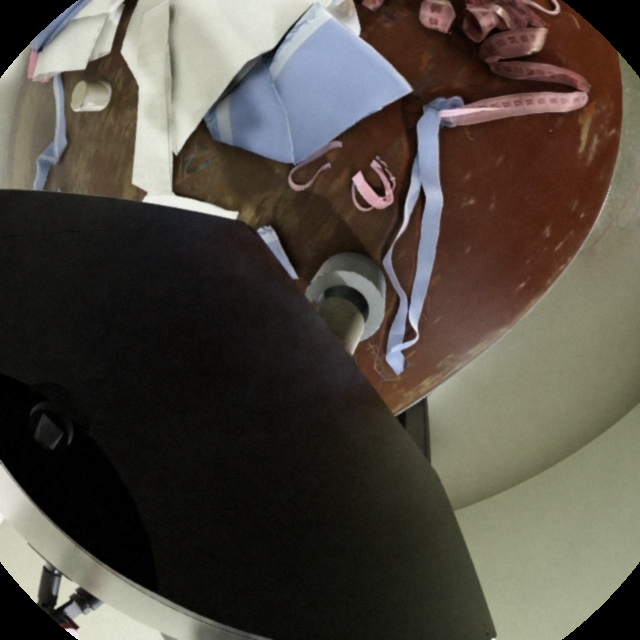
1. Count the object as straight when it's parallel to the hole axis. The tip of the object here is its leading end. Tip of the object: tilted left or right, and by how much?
Right by 8°
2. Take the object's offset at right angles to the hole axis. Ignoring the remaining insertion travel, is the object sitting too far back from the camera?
Yes.
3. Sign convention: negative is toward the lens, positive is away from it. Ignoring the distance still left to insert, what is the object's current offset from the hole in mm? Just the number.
4.9
